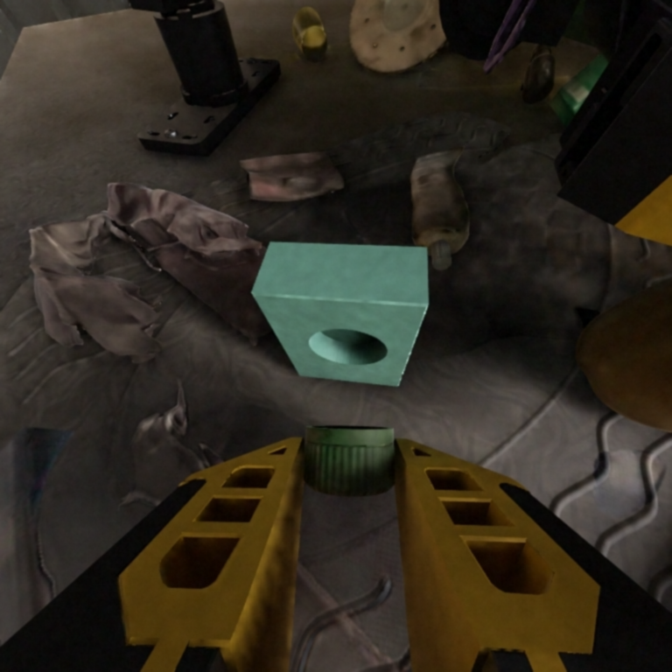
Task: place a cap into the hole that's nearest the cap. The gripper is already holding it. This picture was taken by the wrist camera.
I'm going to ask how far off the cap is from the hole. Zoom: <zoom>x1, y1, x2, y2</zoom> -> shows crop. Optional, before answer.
<zoom>240, 290, 480, 530</zoom>
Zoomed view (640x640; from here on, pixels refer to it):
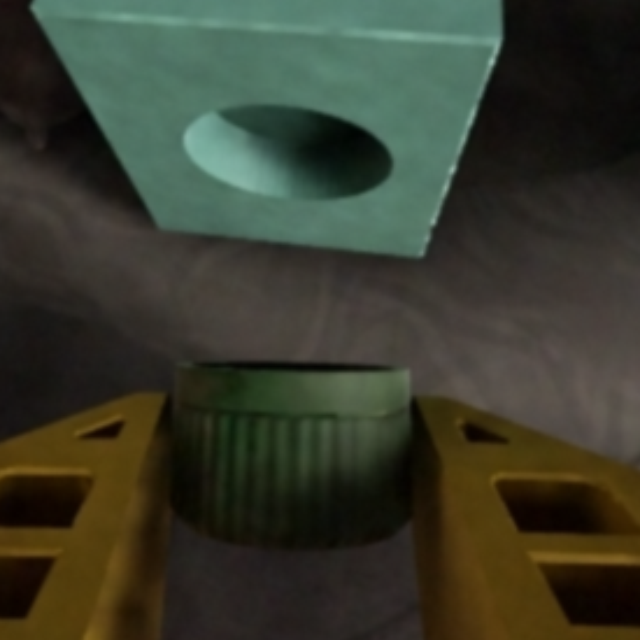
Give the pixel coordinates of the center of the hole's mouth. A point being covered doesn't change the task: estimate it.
(287, 158)
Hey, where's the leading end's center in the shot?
(291, 365)
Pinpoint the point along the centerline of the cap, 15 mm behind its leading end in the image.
(290, 499)
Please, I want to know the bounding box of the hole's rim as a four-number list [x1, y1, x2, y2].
[184, 104, 392, 200]
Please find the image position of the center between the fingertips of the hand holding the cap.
(290, 417)
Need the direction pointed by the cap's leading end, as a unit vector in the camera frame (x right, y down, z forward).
[0.02, -0.96, 0.29]
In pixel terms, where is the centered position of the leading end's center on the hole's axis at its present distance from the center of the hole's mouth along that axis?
(258, 361)
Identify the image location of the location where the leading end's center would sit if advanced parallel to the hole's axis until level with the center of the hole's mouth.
(315, 160)
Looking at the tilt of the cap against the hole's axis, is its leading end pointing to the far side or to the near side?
Near side
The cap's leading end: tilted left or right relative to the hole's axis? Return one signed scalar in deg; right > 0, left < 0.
-7
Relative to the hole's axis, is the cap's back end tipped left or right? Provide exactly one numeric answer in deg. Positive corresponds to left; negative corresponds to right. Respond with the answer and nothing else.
-7
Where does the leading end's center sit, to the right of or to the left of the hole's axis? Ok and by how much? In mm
Right, 4.1 mm
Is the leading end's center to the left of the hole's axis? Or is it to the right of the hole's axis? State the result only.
Right
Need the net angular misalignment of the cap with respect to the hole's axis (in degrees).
14 deg
